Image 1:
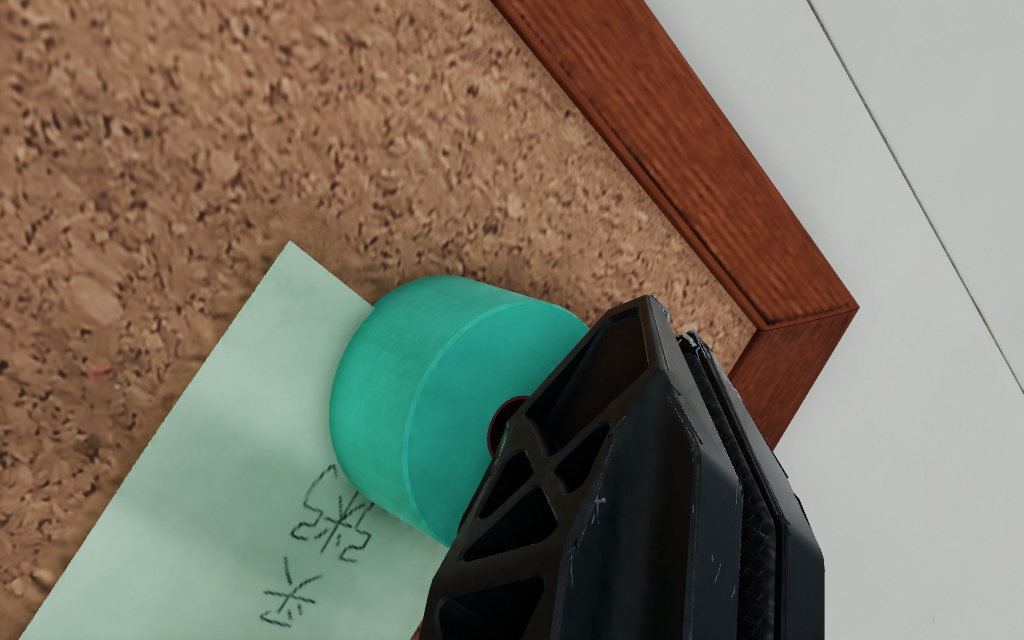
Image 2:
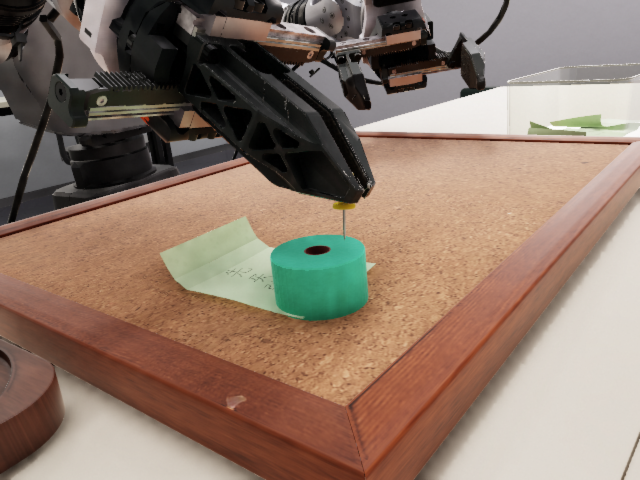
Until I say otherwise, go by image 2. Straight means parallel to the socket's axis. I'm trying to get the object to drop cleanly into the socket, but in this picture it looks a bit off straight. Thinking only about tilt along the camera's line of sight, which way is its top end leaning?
Away from the camera

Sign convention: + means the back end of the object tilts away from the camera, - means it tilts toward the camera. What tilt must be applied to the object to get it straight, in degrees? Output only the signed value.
-9

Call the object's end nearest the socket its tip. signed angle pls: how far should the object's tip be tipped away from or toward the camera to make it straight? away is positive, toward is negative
+9°

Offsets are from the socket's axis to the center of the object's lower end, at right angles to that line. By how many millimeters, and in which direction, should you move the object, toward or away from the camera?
1.7 mm away from the camera

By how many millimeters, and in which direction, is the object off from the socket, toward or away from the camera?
1.7 mm toward the camera

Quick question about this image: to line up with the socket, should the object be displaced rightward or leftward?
It should be displaced leftward.

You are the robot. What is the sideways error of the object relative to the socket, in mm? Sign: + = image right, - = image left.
+9.9 mm

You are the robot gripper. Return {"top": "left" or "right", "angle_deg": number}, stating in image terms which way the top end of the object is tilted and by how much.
{"top": "right", "angle_deg": 4}

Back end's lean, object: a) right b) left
a
